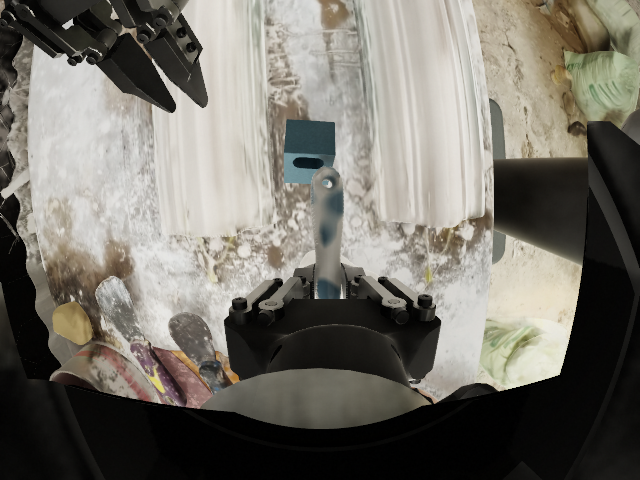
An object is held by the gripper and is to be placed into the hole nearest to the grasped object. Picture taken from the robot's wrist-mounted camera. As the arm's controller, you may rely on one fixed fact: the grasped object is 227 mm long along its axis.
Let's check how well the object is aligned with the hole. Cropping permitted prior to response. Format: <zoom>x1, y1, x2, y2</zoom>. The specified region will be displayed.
<zoom>190, 70, 390, 270</zoom>
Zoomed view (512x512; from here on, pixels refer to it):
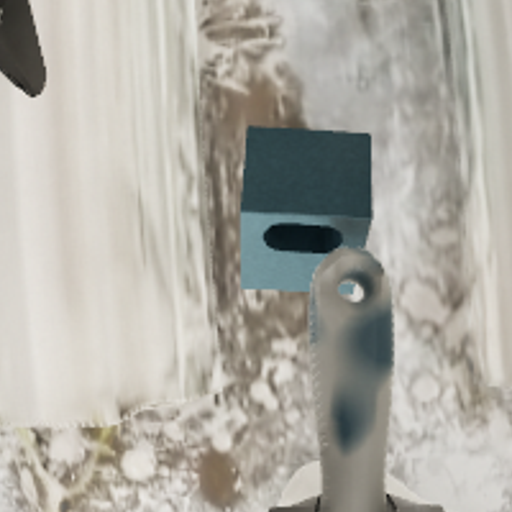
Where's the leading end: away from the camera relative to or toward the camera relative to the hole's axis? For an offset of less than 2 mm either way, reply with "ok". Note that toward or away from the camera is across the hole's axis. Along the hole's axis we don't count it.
toward
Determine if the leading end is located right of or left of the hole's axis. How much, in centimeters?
right, 1.5 cm
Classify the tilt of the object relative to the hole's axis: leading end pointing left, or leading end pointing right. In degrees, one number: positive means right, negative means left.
-1.4
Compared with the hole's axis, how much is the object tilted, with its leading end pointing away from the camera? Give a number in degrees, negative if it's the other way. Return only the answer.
-7.7
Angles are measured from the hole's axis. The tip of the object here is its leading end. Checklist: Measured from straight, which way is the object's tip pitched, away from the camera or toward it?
The tip is pitched 7.7° toward the camera.
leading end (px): (350, 249)
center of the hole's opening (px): (302, 238)
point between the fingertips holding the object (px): (353, 503)
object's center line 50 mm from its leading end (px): (355, 406)
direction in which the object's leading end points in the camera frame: [-0.02, -0.98, 0.20]
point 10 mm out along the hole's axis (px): (301, 264)
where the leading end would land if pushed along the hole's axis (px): (350, 220)
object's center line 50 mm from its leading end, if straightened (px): (351, 399)
